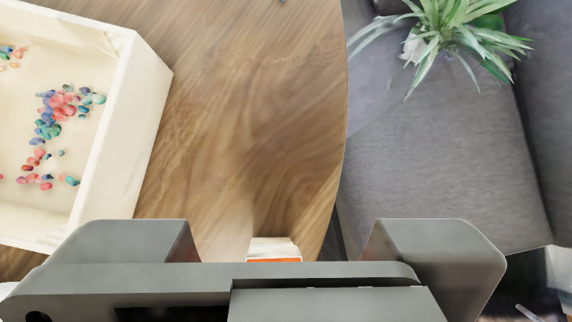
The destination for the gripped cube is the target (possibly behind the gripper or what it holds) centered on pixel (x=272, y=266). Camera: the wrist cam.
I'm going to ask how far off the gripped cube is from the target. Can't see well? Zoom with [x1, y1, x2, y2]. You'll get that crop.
[230, 210, 340, 320]
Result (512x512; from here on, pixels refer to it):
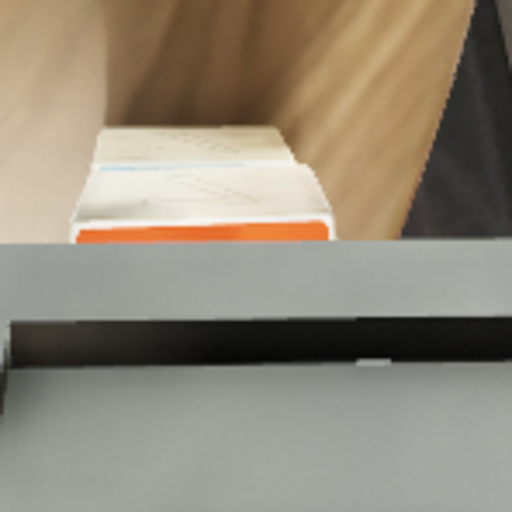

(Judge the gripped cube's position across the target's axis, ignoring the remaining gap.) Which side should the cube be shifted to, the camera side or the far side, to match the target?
The far side, 2 mm.

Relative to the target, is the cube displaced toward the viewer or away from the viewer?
Toward the viewer

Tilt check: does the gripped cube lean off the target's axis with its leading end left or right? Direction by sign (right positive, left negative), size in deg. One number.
0
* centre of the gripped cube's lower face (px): (202, 282)
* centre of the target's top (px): (198, 264)
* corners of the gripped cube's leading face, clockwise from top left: (88, 170), (310, 160), (317, 396), (92, 407)
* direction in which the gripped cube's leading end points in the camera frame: [-0.05, 0.08, 1.00]
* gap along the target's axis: 14 mm
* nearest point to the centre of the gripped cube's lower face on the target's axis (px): (198, 298)
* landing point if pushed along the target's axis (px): (201, 249)
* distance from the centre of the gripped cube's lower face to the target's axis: 2 mm
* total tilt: 0 degrees
